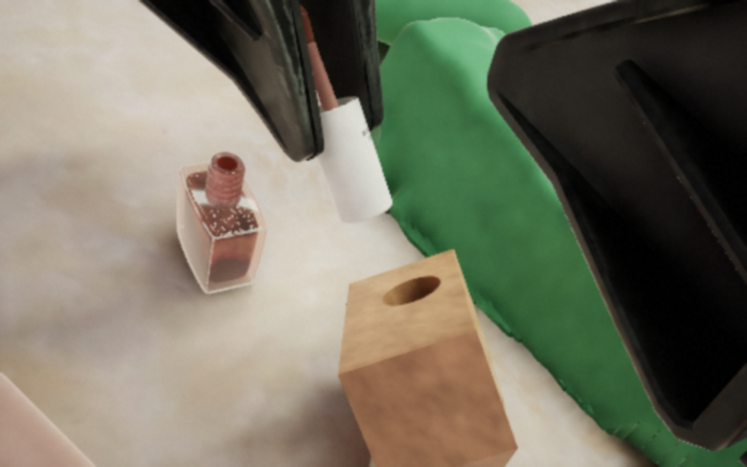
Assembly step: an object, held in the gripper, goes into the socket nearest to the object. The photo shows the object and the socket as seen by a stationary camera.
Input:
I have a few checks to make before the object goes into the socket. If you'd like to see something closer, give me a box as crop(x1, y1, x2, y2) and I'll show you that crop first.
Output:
crop(140, 40, 540, 440)
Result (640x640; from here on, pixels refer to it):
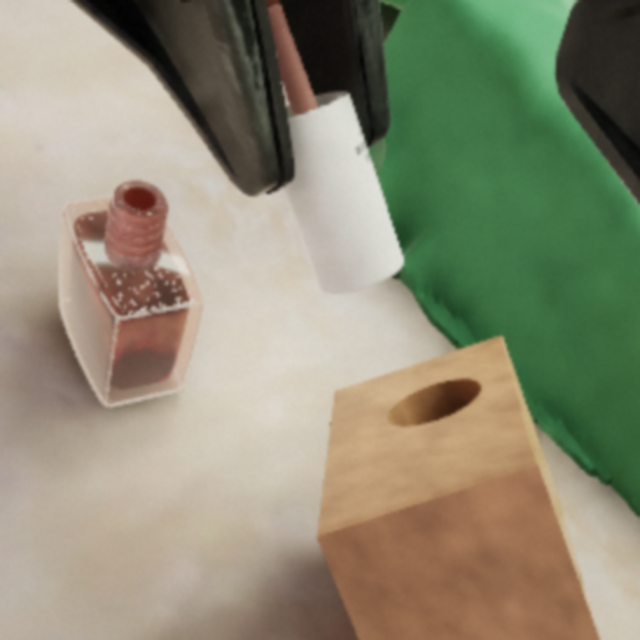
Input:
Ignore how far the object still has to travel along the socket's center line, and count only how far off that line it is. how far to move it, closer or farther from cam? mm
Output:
closer, 3 mm
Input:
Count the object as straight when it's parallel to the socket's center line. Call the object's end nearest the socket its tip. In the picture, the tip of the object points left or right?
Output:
left
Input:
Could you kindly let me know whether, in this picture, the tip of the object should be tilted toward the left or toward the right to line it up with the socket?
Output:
The tip should be tilted toward the right.
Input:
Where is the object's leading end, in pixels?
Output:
[362, 277]
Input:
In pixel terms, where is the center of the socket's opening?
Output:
[434, 402]
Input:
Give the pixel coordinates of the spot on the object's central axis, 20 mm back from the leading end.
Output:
[325, 169]
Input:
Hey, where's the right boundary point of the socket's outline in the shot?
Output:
[480, 384]
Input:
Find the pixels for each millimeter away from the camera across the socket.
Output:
2.0
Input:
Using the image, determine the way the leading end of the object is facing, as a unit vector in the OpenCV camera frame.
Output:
[0.31, 0.90, 0.31]
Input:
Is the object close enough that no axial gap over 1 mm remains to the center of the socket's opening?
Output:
no
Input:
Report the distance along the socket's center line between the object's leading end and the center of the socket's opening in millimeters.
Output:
25 mm
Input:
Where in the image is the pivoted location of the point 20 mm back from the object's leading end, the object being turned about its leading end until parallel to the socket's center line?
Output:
[322, 169]
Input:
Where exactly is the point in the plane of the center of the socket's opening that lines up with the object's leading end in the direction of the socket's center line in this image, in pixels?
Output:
[410, 404]
